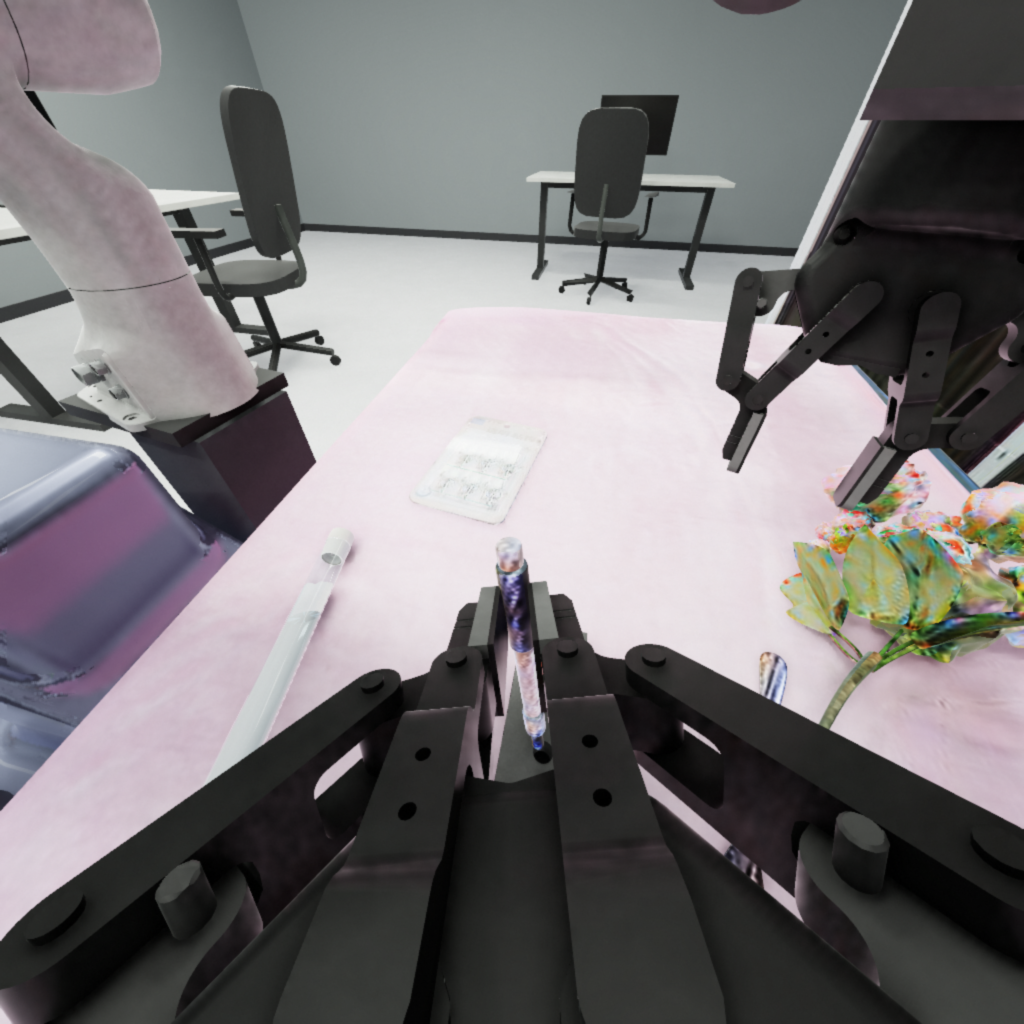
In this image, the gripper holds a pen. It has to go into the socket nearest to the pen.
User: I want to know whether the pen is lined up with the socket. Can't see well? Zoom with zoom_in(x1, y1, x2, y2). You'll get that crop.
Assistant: zoom_in(480, 700, 580, 800)
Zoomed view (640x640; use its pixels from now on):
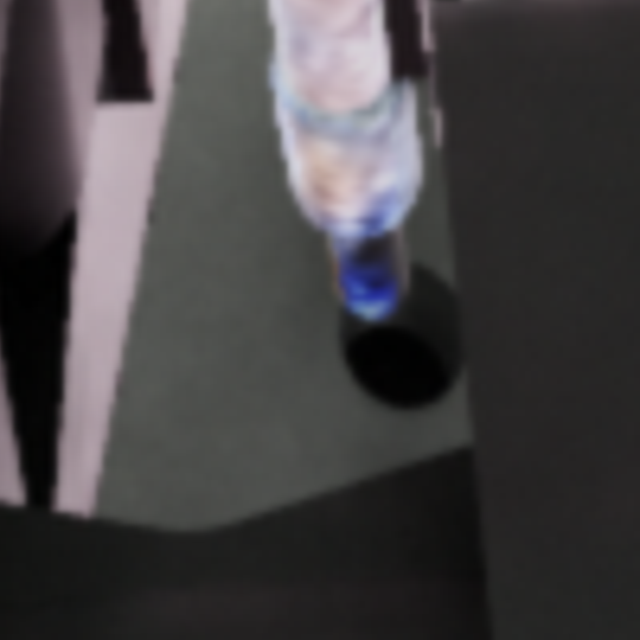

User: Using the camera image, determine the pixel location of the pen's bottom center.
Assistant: (372, 284)

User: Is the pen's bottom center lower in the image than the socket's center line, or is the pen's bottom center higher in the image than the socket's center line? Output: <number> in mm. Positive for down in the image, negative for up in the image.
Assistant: -1.8

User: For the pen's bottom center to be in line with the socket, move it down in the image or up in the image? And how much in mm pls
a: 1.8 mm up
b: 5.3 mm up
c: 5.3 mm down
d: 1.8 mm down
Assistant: d

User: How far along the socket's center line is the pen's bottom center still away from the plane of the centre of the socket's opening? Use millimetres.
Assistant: Hard to tell when looking along the axis: probably 0 to 10 mm. A side view would help.

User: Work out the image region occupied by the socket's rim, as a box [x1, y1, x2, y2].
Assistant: [339, 261, 469, 409]

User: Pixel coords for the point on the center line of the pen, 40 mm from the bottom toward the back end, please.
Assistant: (336, 41)

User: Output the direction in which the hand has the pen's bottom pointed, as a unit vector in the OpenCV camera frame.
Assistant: [0.11, 0.80, 0.59]

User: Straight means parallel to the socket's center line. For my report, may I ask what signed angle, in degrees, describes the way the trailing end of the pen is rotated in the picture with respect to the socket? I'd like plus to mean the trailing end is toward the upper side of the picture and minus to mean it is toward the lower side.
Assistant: +8°

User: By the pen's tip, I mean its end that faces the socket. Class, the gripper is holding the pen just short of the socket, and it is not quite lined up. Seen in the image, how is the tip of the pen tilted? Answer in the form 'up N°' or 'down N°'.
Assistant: down 8°

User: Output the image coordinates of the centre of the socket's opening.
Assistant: (404, 333)

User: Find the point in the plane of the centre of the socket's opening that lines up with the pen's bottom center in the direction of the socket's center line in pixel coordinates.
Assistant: (367, 310)

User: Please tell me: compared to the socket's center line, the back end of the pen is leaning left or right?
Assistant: Left

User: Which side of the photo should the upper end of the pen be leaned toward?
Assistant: The right.
